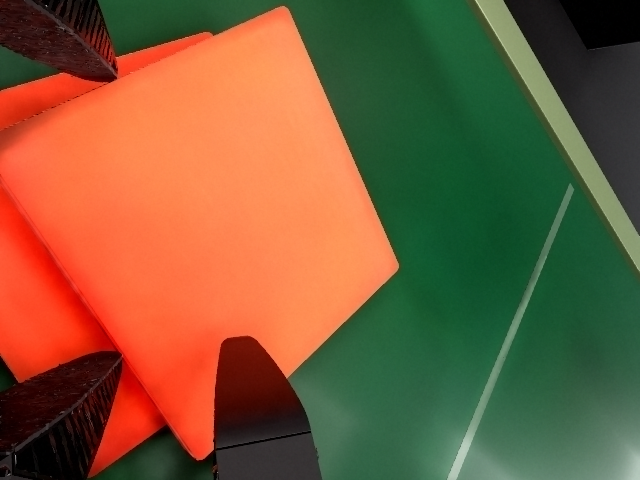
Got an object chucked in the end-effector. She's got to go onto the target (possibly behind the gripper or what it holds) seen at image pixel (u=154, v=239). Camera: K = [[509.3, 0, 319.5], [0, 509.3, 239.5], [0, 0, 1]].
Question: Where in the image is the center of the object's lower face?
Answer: x=230, y=223
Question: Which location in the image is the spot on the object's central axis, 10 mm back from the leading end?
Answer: x=242, y=224
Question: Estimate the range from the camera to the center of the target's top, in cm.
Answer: 21.6 cm
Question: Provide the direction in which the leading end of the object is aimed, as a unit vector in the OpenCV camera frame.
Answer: [-0.62, -0.06, 0.78]
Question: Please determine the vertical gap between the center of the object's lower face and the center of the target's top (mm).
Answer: 11 mm
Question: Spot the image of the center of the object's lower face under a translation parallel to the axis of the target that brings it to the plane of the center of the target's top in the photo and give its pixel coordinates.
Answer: x=219, y=225
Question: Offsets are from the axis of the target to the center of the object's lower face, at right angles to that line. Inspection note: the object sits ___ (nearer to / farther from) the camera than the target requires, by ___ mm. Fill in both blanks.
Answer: Farther from, 29 mm
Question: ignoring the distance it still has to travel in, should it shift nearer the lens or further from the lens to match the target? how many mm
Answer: nearer the lens, 29 mm
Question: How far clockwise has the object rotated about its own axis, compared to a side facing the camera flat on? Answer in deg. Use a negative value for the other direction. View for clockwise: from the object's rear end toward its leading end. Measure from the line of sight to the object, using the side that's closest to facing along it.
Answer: -36
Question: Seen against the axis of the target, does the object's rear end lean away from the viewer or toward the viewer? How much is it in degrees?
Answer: away, 1 deg
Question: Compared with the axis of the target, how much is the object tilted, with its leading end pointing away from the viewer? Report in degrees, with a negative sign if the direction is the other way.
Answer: -1
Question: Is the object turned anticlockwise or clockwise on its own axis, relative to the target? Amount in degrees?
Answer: anticlockwise, 7 deg
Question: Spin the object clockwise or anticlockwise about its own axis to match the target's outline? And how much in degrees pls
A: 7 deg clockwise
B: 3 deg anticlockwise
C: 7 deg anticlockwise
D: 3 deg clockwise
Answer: A
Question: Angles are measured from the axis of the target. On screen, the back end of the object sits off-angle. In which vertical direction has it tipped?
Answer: Down
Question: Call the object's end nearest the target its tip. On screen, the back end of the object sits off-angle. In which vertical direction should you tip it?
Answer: Up
